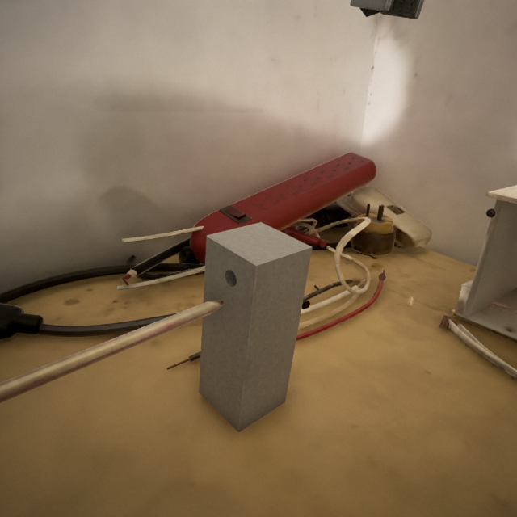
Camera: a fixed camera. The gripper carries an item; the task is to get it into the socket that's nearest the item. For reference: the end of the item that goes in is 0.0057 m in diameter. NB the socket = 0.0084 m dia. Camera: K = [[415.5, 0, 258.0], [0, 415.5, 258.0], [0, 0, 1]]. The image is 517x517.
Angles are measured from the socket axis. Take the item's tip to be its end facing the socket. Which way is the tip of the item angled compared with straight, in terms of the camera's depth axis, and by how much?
Away from the camera, 6°
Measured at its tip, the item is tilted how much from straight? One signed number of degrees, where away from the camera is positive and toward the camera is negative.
+6°
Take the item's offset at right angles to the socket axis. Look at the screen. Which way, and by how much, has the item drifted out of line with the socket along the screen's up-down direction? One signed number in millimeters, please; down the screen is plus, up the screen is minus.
+9 mm
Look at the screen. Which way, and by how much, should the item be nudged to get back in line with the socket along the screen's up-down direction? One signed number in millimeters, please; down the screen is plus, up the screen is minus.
-9 mm
